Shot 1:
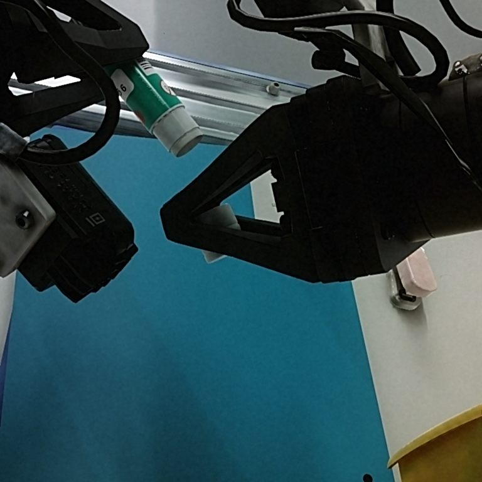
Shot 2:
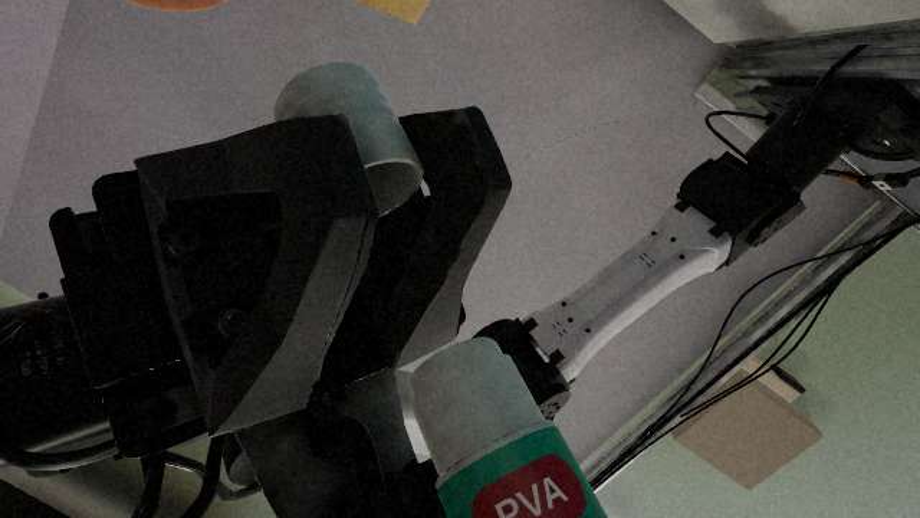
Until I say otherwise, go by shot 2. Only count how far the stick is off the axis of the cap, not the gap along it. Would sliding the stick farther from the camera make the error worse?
Yes
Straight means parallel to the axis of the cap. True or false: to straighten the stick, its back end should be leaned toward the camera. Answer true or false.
false
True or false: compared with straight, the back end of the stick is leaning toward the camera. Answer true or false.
true
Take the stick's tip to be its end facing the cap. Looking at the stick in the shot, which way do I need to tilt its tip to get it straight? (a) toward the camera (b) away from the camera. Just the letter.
a
